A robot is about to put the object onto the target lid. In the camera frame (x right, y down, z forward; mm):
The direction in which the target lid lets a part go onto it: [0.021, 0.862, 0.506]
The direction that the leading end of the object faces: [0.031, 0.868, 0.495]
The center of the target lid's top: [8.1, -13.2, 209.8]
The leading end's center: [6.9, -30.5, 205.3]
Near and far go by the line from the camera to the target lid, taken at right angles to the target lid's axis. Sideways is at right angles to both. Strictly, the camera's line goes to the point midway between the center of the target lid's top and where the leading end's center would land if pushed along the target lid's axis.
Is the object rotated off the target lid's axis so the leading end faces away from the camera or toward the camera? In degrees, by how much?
toward, 1°
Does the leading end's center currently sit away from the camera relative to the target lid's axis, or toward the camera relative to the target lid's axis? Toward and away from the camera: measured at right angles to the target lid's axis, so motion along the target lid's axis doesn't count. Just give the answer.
away
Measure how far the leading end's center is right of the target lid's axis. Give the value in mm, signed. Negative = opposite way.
-1.0
